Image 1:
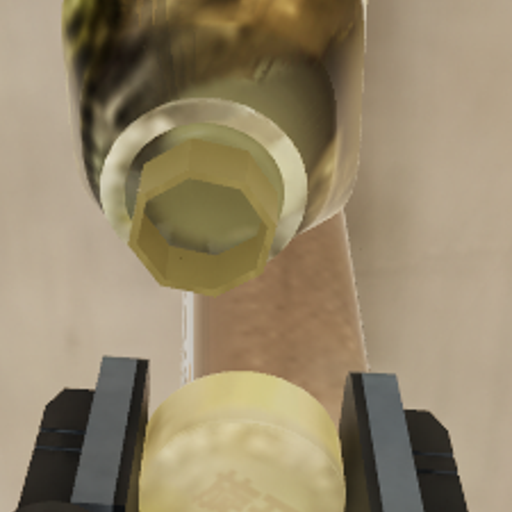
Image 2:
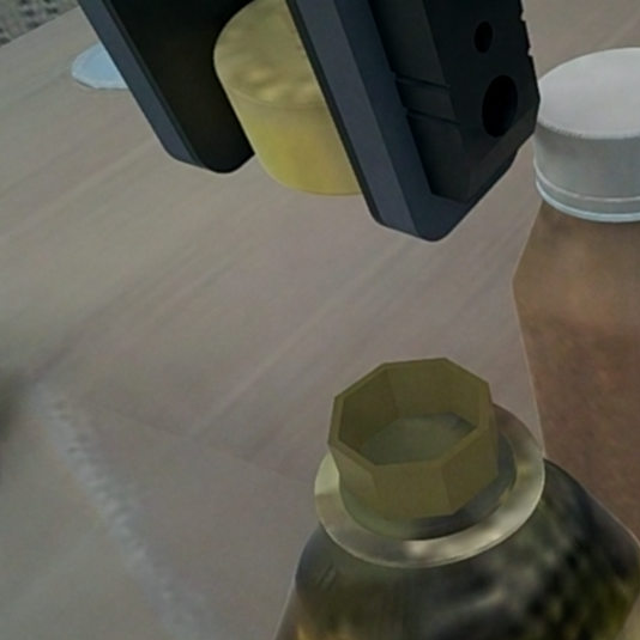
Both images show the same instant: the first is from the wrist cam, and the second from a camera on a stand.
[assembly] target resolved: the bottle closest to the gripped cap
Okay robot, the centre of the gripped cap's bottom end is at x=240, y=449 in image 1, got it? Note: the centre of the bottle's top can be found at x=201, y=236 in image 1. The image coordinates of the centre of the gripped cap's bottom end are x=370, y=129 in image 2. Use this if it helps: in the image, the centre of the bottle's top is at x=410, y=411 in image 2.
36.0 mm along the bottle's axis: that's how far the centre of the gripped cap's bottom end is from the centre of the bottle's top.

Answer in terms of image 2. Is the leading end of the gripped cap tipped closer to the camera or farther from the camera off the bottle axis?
Farther

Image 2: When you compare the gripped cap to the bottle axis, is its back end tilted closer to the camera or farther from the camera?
Closer

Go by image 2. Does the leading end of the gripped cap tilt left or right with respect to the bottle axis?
Right

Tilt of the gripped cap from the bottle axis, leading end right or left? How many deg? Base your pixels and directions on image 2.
Right, 5°

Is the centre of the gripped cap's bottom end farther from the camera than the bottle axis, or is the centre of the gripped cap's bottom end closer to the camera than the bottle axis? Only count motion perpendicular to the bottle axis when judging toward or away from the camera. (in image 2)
Farther

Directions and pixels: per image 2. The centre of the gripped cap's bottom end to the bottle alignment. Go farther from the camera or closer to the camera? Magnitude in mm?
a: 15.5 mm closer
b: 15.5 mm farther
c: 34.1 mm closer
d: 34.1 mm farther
a
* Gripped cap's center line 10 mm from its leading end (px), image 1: x=238, y=490
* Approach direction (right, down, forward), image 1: [0.04, -0.65, 0.76]
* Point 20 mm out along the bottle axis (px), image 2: x=380, y=304
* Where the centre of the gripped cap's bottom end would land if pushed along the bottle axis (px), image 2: x=422, y=339
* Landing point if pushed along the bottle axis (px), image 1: x=247, y=307
